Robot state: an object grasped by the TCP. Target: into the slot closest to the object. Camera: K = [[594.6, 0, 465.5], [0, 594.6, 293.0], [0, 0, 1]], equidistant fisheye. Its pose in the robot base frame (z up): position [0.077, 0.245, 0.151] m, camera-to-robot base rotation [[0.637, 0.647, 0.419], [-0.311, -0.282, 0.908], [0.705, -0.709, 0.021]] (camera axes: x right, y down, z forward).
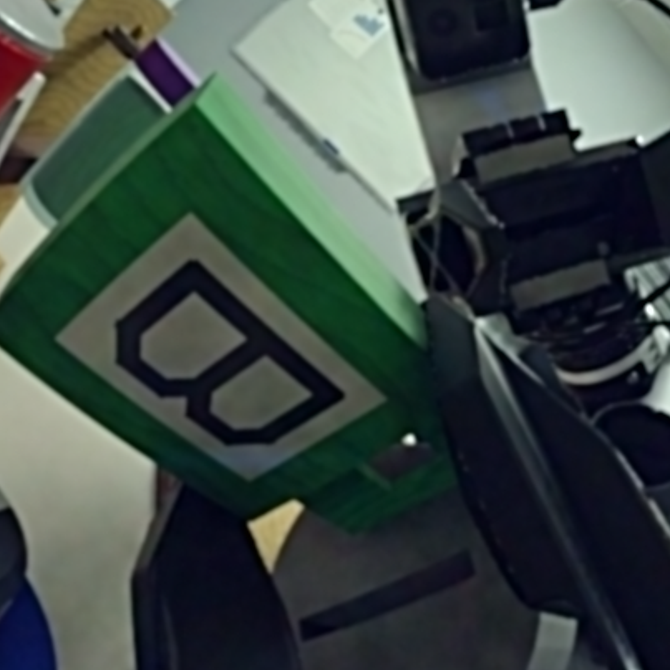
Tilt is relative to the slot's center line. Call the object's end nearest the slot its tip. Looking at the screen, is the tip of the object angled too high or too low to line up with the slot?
Too low

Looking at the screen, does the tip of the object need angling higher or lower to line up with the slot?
Higher

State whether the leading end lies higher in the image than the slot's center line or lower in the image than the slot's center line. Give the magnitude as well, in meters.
Higher, 0.0277 m

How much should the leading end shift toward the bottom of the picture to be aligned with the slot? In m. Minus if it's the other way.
0.0277

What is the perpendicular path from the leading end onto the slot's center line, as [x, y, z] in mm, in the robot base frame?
[2.2, -7.2, -28.1]

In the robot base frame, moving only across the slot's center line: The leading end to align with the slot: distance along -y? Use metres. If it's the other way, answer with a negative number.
0.0072

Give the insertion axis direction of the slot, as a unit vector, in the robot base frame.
[0.96, 0.29, 0.00]

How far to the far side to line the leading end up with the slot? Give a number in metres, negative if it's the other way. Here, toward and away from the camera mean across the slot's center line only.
0.0088

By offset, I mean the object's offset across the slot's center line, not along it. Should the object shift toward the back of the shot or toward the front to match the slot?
Toward the back

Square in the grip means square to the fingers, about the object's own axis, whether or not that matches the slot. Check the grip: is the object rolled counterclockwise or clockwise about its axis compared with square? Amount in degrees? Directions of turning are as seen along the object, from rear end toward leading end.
Clockwise, 2°

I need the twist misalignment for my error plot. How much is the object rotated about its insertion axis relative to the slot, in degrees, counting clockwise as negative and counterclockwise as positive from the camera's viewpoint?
2°

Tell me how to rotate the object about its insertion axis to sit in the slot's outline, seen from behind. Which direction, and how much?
Clockwise, 2 degrees

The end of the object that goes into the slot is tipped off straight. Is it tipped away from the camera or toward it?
toward

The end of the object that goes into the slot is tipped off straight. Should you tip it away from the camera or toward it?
away

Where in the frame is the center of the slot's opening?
x=378, y=601

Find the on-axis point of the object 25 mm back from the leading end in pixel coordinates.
x=363, y=428

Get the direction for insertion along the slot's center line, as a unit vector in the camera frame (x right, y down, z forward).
[0.52, 0.54, 0.67]

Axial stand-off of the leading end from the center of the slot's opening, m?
0.0056 m

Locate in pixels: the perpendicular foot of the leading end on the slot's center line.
x=361, y=597

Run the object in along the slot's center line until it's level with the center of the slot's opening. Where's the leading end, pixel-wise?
x=453, y=494
